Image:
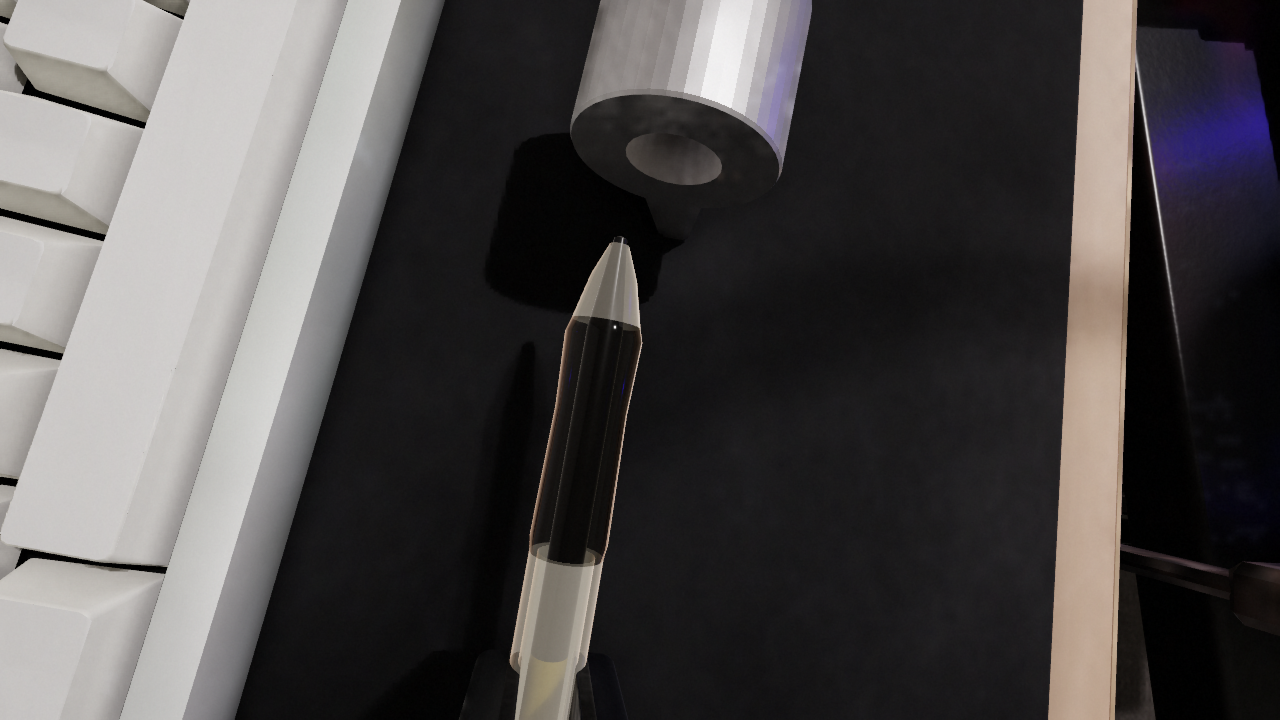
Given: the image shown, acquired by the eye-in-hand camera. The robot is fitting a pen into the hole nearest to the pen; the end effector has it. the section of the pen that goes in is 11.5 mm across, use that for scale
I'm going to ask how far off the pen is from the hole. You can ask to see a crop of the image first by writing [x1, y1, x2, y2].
[360, 0, 930, 570]
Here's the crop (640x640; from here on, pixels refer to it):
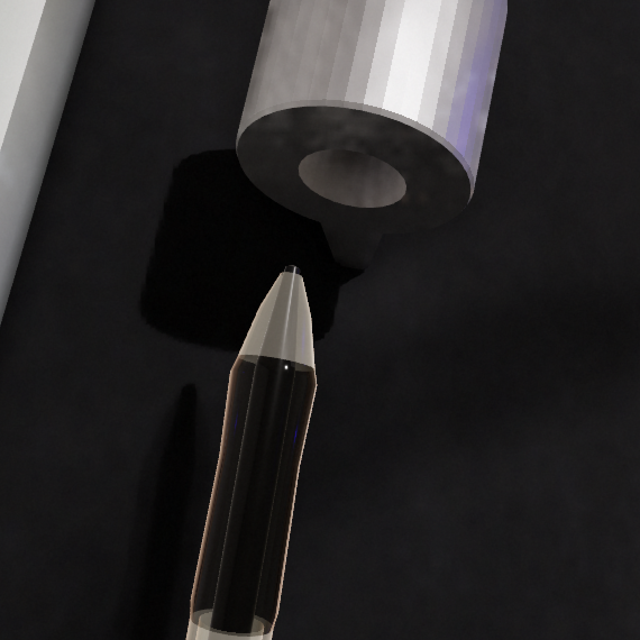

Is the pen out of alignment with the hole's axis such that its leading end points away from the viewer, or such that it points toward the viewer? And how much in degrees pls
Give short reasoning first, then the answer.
If it were straight, the pen would be seen about 71° from end-on
It's seen about 73° from end-on
Its tail end leans 73 - 71 = 2° away from the viewer, so its leading end points toward the viewer
Final answer: toward, 2°

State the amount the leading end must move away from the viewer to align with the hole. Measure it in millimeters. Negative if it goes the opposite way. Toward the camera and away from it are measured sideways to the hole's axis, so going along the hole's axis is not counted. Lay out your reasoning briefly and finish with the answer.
Leading end at (293, 265), hole at (351, 180)
Gap along the axis ≈ 13.9 mm
Pushed straight in, it lands at (314, 169)
Its miss has a component of 2.2 px toward the viewer
Scale that way ≈ 3.58 px/mm
Offset = 2.2 / 3.58 = 0.6 mm
Final answer: 0.6

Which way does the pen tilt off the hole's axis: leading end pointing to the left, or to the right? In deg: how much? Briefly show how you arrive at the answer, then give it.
Leading end at (293, 265)
30 mm back along its center line: (255, 486)
If it were straight, that would be at (243, 485)
The difference has a component of 11.4 px to the right
At about 7.74 px/mm, that's 11.4 / 7.74 = 1.5 mm
Its tail end leans asin(1.5 / 30) = 3° that way, so its leading end points to the left
Final answer: left, 3°

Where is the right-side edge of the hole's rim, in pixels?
(405, 193)

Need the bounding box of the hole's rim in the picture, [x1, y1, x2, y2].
[298, 149, 406, 207]

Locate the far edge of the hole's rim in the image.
(345, 204)

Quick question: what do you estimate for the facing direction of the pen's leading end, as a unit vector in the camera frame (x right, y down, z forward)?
[0.16, -0.98, 0.08]

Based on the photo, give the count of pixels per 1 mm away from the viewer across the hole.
3.6
